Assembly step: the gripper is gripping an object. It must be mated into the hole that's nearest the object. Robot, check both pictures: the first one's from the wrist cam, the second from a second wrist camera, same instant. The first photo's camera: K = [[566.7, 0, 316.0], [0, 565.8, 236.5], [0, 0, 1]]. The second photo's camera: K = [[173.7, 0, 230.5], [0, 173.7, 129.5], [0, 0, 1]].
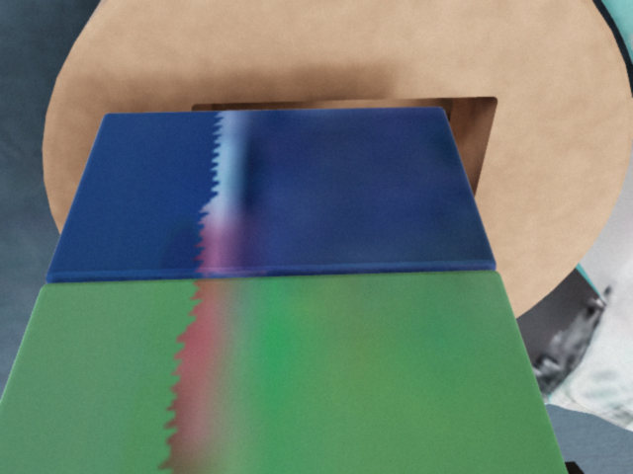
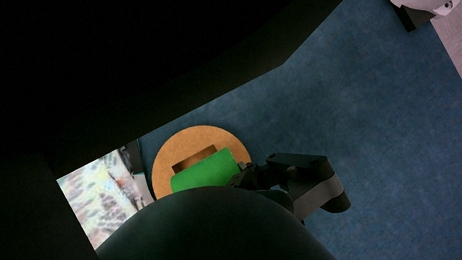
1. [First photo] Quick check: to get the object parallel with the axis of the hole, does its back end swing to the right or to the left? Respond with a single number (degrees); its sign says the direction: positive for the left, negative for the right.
-1.0

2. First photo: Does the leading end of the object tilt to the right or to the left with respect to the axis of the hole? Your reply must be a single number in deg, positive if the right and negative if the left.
1.0

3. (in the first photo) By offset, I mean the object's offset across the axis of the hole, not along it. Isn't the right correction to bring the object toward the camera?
No

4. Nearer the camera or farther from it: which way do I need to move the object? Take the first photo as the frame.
Farther from it.

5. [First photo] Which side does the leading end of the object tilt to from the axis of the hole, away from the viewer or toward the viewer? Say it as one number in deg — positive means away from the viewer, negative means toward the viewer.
-5.1

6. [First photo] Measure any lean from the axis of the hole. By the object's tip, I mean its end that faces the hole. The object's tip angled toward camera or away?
toward

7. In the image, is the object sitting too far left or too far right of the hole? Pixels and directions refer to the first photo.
Left

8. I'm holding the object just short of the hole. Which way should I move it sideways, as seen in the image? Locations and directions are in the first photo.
Right.

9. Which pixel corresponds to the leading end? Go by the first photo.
(281, 225)

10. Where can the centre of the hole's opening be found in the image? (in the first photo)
(341, 218)

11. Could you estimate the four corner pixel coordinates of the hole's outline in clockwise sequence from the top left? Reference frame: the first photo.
(190, 104), (499, 96), (449, 300), (223, 309)

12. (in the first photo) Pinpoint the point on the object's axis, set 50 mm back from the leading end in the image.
(282, 453)

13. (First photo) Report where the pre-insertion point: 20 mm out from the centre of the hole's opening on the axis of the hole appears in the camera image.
(349, 277)

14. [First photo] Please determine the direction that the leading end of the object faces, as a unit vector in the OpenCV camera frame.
[-0.04, -0.73, 0.68]

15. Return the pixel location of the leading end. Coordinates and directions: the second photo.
(216, 178)

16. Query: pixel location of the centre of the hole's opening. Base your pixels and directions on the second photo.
(203, 175)

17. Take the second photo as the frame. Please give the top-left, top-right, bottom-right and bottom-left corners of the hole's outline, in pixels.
(171, 166), (213, 143), (235, 184), (193, 208)

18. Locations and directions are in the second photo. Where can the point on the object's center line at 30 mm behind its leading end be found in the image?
(215, 183)

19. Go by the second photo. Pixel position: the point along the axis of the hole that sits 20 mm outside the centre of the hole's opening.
(202, 179)

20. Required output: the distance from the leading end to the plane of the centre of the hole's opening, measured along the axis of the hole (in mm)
12.4 mm

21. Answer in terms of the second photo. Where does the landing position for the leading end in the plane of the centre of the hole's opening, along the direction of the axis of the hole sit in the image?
(216, 176)

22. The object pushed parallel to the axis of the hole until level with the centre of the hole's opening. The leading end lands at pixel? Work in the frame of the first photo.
(281, 190)
